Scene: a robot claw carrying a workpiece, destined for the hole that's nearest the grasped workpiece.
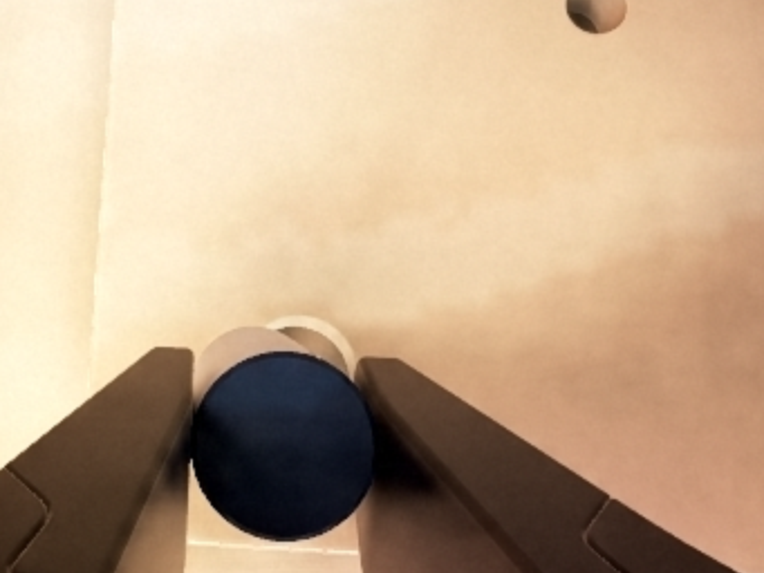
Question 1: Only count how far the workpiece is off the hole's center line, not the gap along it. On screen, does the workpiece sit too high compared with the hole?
No
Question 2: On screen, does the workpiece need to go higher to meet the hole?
Yes
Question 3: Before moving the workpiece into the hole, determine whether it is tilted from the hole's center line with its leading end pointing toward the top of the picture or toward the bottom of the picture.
Up
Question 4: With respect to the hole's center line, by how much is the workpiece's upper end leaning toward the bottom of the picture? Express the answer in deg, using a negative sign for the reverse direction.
8
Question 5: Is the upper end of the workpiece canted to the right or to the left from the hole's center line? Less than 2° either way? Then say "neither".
Right
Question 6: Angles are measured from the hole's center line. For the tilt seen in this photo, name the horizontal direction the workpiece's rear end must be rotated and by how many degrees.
Left, 3°
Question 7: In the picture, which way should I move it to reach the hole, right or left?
right
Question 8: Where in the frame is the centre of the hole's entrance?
[299, 374]
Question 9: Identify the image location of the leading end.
[253, 388]
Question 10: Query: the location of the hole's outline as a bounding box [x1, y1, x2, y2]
[241, 316, 357, 433]
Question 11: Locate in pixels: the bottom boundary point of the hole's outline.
[300, 434]
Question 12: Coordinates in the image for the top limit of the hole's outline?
[297, 316]
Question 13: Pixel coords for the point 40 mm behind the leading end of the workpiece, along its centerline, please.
[276, 431]
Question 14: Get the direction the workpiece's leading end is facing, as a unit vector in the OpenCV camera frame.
[0.02, 0.09, 1.00]
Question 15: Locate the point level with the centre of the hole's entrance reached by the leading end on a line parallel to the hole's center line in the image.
[252, 394]
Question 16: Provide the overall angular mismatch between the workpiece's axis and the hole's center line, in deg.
9°
